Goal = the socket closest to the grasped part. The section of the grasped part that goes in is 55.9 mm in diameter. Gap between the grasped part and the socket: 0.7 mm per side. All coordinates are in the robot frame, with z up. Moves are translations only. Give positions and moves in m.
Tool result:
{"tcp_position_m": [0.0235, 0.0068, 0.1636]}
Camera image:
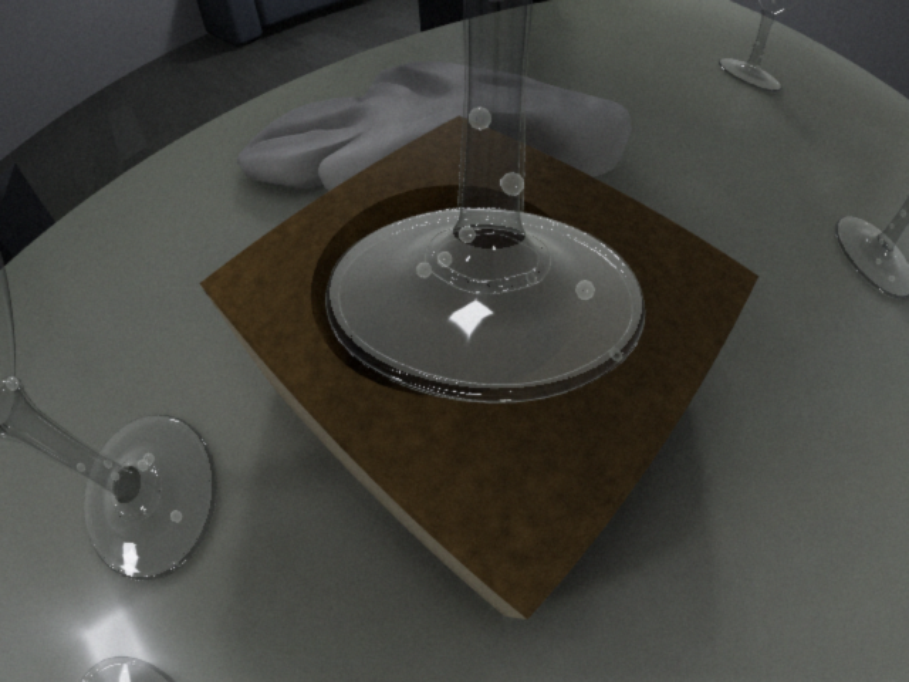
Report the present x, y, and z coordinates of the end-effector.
[0.0235, 0.0068, 0.1636]
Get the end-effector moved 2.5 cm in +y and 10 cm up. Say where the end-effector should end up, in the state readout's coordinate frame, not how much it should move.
[0.0235, 0.0318, 0.2636]
